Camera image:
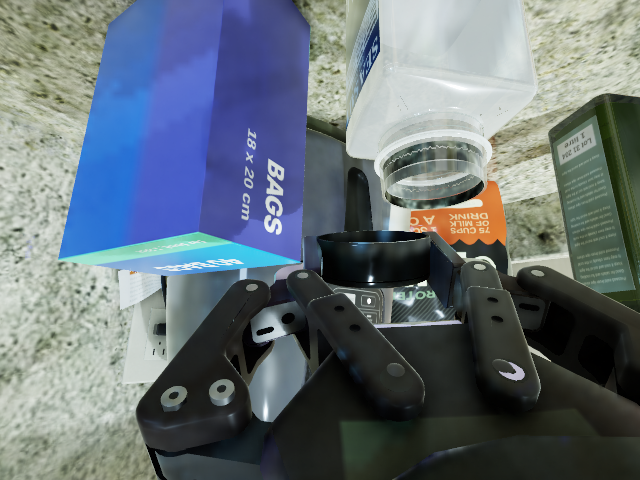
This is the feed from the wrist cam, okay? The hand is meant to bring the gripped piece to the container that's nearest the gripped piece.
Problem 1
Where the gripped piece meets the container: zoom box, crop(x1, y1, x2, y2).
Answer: crop(180, 80, 570, 470)
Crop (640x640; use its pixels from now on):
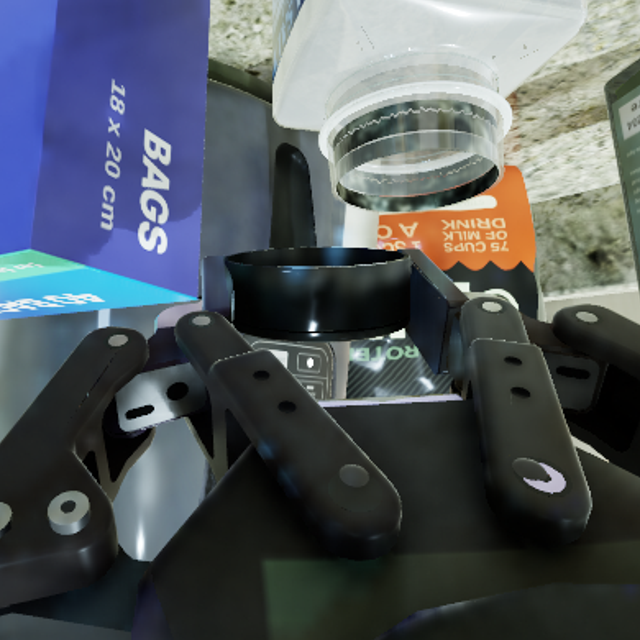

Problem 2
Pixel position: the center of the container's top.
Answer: [414, 185]

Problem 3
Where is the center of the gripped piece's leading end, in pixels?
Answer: [313, 255]

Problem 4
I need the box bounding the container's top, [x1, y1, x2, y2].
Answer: [331, 147, 504, 213]

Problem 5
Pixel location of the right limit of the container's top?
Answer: [503, 178]

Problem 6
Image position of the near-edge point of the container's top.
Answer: [420, 147]

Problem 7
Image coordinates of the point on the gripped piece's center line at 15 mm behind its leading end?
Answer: [314, 305]

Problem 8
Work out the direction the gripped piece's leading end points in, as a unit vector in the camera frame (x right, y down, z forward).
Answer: [-0.03, -0.99, -0.12]

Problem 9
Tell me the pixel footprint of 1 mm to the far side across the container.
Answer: 1.3

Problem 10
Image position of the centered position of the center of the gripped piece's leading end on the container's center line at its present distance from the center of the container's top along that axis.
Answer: [419, 254]

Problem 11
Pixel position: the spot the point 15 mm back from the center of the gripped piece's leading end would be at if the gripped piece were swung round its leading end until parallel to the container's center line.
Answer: [314, 305]

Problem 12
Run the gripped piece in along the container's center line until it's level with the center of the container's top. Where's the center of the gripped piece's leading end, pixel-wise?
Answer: [312, 188]

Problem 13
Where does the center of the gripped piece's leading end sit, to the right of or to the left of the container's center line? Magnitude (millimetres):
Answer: Left, 29.9 mm

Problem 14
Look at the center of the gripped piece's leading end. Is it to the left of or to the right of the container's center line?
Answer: Left

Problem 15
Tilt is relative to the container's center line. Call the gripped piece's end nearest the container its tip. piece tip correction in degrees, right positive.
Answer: -2

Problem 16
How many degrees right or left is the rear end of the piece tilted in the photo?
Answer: 2° left.

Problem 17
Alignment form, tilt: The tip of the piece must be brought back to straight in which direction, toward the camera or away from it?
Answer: The tip must be brought back 22° away from the camera.
